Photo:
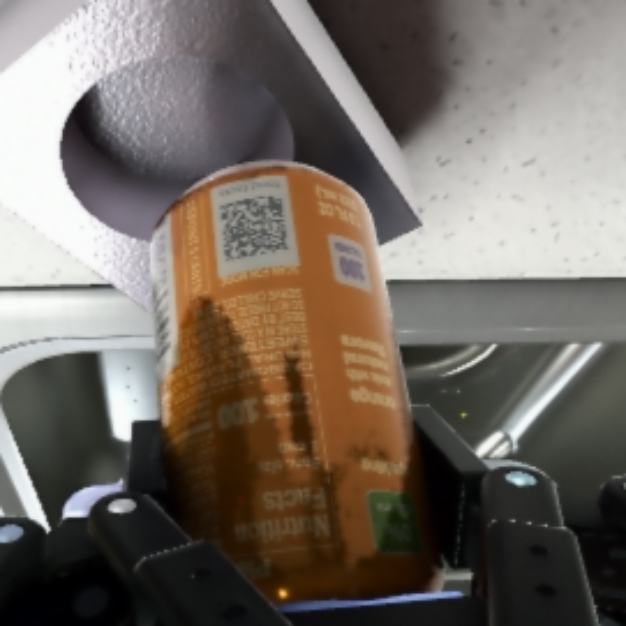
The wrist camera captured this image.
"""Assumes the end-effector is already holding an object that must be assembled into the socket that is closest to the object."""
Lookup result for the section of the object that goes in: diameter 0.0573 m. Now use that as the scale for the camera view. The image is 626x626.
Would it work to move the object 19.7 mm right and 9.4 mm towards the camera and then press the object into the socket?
Not yet. That move goes the wrong way. Tilt the object's tail end 9° towards the camera, pivoting on its leading end. Move the object 19.7 mm left and 9.4 mm towards the camera. Then slide it straight in.

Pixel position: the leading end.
(257, 218)

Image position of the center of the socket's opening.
(178, 163)

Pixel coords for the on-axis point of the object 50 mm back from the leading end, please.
(279, 394)

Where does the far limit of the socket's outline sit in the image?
(189, 244)

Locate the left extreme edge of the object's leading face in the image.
(168, 227)

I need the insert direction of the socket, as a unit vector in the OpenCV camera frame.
[-0.05, -0.84, 0.54]

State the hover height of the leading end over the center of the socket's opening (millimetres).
13.2 mm

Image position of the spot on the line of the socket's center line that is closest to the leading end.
(179, 198)

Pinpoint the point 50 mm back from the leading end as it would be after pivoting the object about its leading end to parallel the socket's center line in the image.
(277, 378)

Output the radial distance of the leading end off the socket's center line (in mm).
21.8 mm
